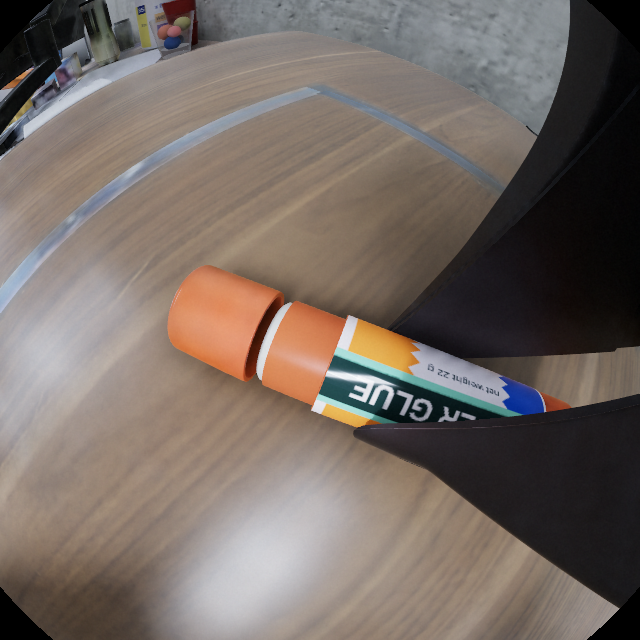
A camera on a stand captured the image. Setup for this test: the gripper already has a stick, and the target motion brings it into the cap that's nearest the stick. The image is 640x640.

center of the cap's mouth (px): [265, 337]
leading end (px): [273, 340]
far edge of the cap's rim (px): [272, 340]
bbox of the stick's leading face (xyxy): [254, 301, 289, 378]
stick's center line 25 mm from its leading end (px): [358, 373]
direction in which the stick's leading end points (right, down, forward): [-0.93, -0.36, 0.08]
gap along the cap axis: 3 mm
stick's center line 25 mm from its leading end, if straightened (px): [358, 374]
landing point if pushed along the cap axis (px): [264, 336]
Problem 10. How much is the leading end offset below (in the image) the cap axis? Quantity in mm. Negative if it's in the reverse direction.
0
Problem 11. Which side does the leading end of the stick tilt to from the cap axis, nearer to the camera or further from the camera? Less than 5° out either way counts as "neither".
neither
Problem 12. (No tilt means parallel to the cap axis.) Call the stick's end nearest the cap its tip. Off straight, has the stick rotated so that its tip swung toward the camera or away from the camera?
Away from the camera
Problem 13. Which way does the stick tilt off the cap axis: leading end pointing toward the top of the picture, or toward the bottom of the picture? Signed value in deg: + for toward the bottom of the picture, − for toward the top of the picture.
0
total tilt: 2°
